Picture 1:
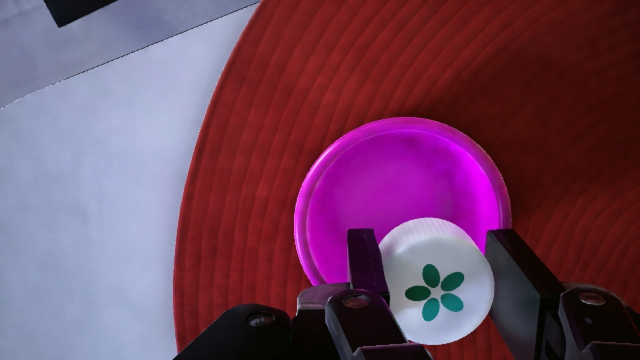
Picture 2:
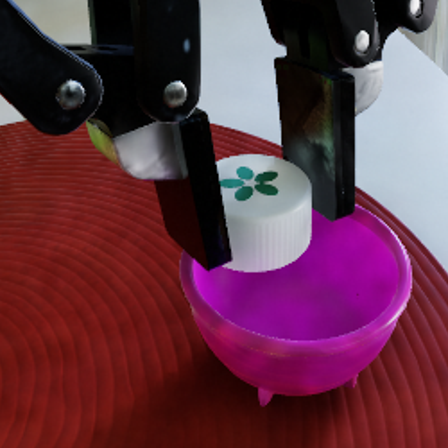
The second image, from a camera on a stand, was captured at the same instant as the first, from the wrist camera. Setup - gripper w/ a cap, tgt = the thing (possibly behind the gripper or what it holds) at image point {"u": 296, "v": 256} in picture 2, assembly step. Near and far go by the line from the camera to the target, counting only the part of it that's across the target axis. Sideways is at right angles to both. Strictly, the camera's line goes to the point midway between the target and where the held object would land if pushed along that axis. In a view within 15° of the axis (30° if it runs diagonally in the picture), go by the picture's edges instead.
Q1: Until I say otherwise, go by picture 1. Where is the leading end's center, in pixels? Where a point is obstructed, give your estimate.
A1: x=425, y=268
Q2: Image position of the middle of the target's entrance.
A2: x=403, y=228
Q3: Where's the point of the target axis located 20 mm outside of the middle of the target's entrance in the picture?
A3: x=417, y=251
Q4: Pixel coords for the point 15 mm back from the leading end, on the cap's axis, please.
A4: x=436, y=291
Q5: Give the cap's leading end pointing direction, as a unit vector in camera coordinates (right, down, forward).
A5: [-0.02, -0.23, 0.97]
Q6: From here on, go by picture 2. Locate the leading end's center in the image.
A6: x=253, y=235
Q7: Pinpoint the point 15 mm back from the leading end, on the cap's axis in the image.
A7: x=250, y=186
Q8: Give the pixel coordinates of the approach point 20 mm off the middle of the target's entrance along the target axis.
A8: x=297, y=190
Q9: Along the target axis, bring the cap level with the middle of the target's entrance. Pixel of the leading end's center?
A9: x=253, y=240
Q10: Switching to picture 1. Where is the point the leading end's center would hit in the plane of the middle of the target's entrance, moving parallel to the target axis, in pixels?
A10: x=423, y=266
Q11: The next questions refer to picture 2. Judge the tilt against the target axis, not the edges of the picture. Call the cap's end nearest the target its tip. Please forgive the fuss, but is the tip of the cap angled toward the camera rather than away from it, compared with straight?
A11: Yes
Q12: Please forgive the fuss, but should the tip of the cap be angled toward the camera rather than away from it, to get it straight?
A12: No
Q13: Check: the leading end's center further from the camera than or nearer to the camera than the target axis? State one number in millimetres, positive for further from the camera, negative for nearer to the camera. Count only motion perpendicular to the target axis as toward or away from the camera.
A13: 6
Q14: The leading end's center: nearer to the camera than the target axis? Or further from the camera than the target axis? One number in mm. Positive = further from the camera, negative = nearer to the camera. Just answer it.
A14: 6
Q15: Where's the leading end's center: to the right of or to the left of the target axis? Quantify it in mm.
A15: left, 11 mm
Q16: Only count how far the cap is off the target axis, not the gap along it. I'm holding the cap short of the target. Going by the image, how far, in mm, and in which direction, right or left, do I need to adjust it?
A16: 11 mm, right
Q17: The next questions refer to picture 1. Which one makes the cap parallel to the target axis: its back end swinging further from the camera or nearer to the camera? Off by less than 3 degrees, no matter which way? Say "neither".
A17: neither
